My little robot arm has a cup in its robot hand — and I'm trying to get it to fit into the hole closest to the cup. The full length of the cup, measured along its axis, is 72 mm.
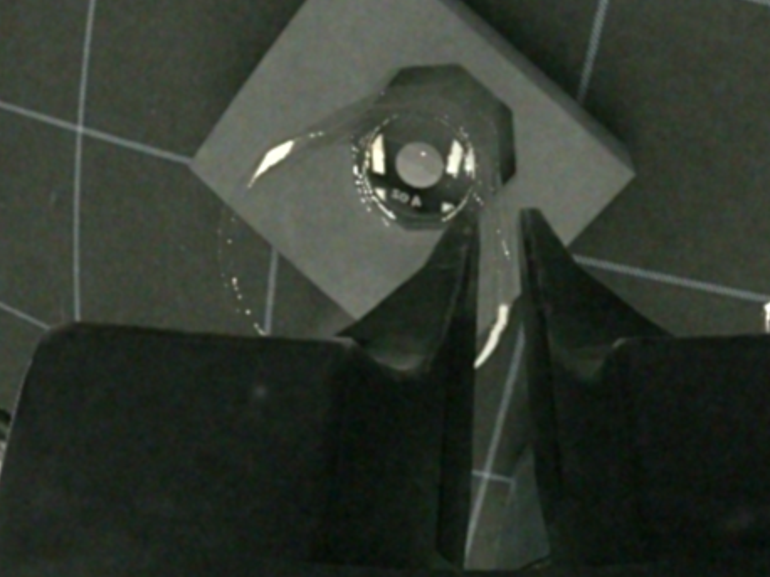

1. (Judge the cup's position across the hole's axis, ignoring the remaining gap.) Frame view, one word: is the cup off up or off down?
down
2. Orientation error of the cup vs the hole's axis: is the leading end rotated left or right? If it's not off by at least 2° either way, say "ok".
ok
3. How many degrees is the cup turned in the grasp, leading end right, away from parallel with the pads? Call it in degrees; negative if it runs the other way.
5
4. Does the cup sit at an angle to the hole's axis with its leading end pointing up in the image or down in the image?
Up
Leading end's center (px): [424, 157]
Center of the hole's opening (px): [430, 149]
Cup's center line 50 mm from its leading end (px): [383, 232]
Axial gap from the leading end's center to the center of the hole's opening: 5.9 mm
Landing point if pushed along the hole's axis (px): [428, 153]
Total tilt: 8°
